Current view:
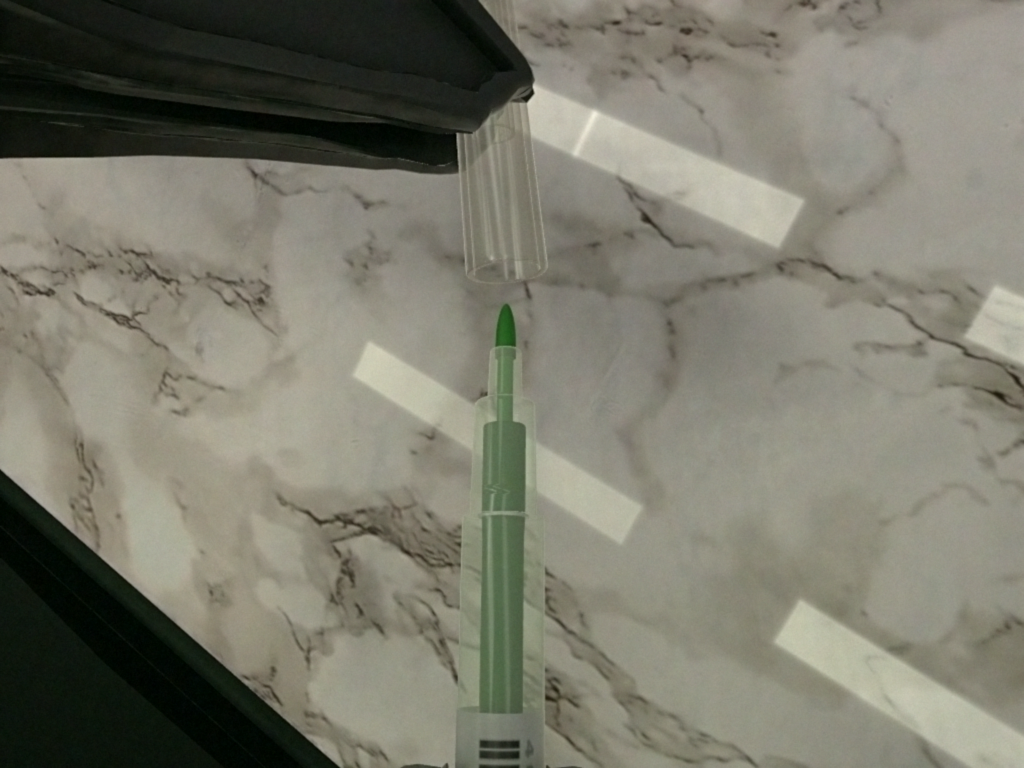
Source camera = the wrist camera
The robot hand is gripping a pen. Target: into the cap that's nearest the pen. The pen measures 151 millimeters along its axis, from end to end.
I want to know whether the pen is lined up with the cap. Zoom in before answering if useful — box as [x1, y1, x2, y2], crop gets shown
[340, 200, 640, 500]
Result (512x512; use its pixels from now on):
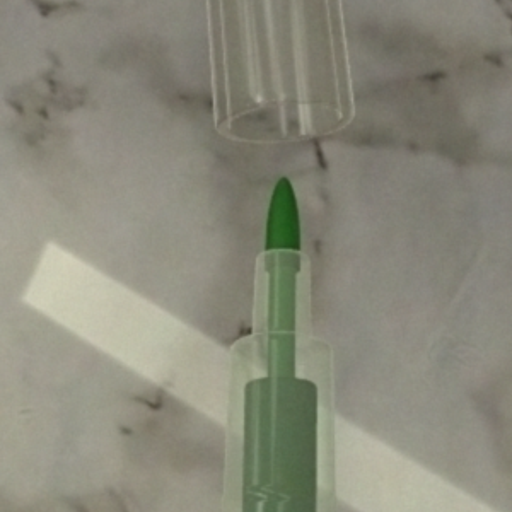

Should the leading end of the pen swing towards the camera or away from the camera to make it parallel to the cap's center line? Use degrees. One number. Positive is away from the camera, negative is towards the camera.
-7.3

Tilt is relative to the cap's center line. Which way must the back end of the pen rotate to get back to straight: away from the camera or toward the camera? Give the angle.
Away from the camera, 7.3°

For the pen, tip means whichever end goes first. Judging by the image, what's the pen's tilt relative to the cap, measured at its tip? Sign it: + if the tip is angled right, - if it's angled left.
6.0°

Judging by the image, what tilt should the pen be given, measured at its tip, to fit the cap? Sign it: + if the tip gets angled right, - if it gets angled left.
-6.0°

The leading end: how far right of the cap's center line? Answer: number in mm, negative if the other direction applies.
-0.5
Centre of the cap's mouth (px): [285, 122]
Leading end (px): [283, 176]
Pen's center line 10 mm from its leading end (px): [282, 305]
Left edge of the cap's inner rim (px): [228, 128]
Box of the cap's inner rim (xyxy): [228, 104, 341, 139]
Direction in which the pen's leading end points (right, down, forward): [0.01, -0.96, 0.28]
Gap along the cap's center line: 4.2 mm
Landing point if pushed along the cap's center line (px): [278, 122]
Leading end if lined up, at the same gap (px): [290, 176]
